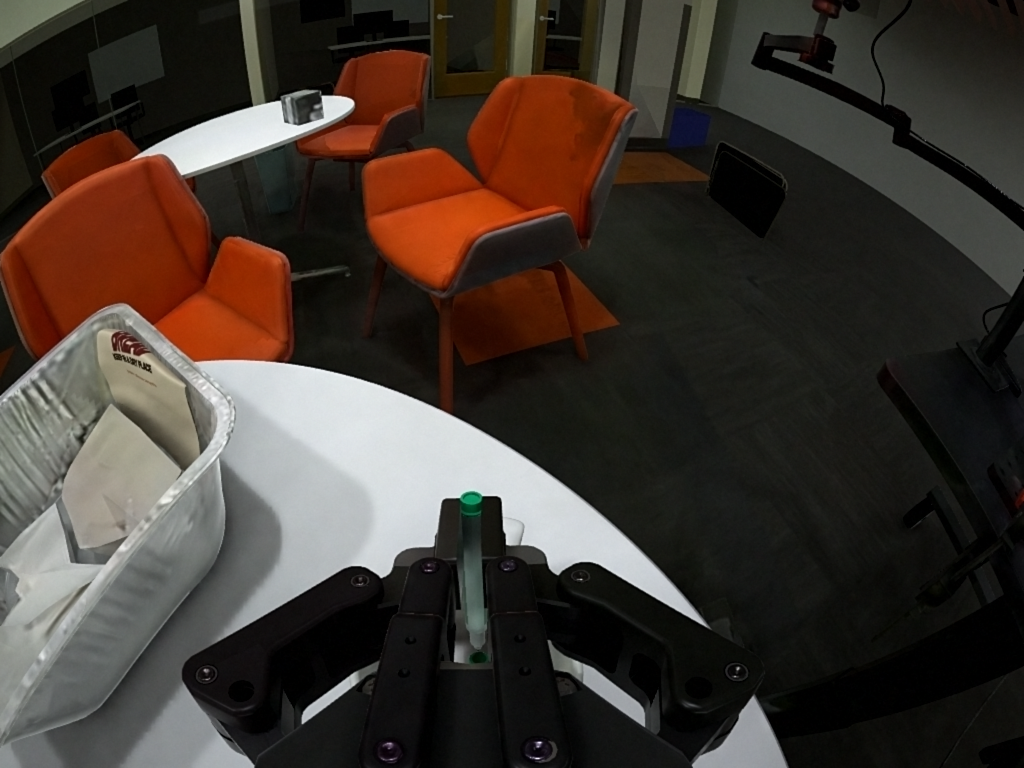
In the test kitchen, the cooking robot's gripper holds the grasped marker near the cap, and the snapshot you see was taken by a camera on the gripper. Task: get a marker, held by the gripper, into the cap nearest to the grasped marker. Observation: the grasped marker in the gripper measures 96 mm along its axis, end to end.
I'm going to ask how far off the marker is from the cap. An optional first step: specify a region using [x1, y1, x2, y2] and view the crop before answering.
[420, 590, 520, 690]
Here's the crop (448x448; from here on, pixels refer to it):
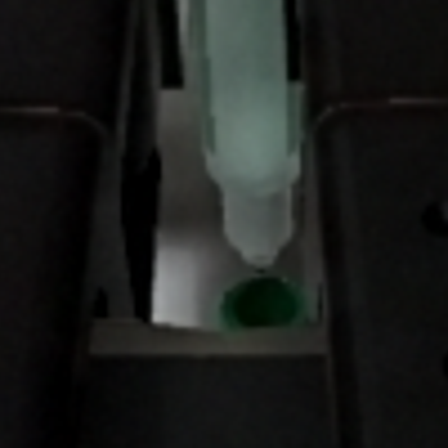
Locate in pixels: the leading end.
(261, 270)
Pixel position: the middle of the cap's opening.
(265, 307)
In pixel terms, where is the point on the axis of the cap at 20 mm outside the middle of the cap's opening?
(259, 187)
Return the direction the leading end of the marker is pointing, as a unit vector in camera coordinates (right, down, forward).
[-0.02, 0.92, 0.39]
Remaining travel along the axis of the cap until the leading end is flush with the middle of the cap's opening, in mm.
4.0 mm
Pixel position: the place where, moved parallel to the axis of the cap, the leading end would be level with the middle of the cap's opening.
(262, 293)
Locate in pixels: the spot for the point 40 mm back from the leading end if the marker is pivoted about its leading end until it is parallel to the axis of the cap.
(249, 5)
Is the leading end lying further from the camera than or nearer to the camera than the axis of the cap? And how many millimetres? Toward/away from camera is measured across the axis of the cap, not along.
Further, 2.2 mm
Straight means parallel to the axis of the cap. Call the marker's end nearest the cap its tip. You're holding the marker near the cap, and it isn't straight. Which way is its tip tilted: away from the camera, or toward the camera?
away
